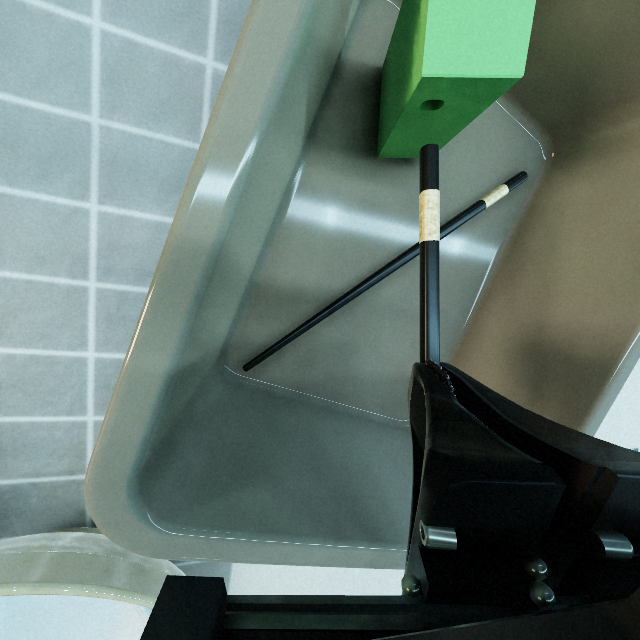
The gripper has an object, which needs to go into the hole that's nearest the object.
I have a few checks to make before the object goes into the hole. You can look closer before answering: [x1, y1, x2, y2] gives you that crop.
[370, 80, 520, 230]
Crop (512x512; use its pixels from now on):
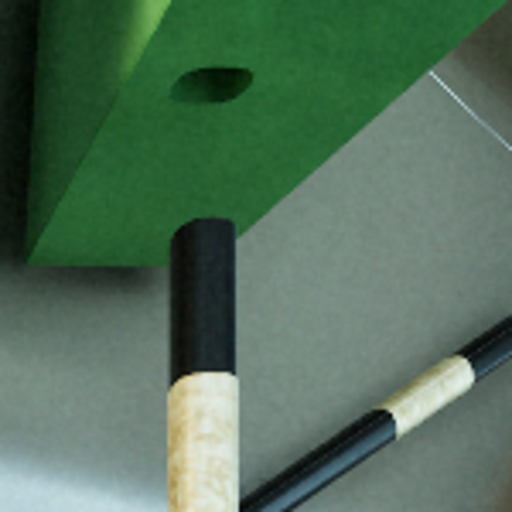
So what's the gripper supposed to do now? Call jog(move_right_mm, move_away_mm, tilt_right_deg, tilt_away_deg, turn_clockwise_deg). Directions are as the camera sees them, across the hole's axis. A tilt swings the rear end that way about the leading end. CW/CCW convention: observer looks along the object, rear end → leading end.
jog(-0.7, -4.8, -6, 13, 0)
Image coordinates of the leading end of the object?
[201, 231]
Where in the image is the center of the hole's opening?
[210, 86]
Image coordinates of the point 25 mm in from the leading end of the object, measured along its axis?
[202, 436]
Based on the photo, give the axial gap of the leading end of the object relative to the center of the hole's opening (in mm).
13.4 mm
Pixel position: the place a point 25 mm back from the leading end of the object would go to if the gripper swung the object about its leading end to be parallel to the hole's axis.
[179, 449]
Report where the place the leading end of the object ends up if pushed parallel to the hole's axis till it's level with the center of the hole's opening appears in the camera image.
[214, 105]
